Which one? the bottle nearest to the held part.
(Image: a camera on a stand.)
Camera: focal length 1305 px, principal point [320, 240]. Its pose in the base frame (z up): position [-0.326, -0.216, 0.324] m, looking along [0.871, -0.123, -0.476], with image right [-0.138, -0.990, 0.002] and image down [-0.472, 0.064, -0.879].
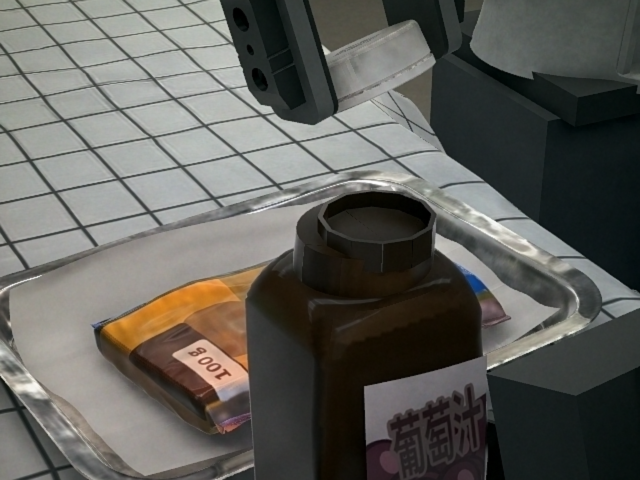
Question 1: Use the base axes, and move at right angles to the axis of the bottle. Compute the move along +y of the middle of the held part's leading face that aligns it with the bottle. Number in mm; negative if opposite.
-2

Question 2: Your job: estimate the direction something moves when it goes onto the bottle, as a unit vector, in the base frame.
[0.00, 0.00, -1.00]

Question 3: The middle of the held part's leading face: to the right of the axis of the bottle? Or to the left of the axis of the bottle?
Left

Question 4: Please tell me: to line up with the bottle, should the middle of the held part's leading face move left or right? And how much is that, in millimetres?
Right, 3 mm

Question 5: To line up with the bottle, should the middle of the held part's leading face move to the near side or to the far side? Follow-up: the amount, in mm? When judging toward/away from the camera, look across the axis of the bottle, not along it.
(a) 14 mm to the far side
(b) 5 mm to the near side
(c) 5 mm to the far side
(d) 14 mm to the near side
b

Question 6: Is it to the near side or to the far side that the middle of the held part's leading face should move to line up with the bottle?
Near side

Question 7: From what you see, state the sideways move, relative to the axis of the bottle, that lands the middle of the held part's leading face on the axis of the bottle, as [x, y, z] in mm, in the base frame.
[-5.1, -2.0, 0.0]

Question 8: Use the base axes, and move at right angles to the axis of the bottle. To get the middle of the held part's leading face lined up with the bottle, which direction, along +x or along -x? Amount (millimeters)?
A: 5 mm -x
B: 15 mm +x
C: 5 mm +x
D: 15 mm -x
A

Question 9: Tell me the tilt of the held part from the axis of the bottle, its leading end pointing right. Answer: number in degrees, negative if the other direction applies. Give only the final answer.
25

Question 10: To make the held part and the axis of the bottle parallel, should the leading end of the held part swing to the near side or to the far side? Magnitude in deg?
Far side, 16°

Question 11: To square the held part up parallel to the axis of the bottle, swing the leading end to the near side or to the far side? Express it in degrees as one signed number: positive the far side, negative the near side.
16

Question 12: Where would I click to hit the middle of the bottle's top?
[377, 215]

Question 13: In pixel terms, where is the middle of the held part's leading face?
[369, 91]

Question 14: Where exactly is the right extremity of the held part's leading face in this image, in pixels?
[436, 62]

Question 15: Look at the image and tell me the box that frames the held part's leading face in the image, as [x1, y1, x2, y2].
[304, 61, 435, 122]

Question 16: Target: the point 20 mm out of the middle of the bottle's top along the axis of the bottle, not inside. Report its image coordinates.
[379, 149]

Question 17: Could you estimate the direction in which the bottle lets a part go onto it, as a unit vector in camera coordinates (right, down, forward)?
[0.00, 0.88, 0.48]

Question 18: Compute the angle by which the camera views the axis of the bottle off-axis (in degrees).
63°

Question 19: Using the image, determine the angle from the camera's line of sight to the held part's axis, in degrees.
84°

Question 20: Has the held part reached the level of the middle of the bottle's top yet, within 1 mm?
No

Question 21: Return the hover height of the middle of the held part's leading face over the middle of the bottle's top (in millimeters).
35 mm

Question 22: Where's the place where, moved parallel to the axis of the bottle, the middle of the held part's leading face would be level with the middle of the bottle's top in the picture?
[367, 207]
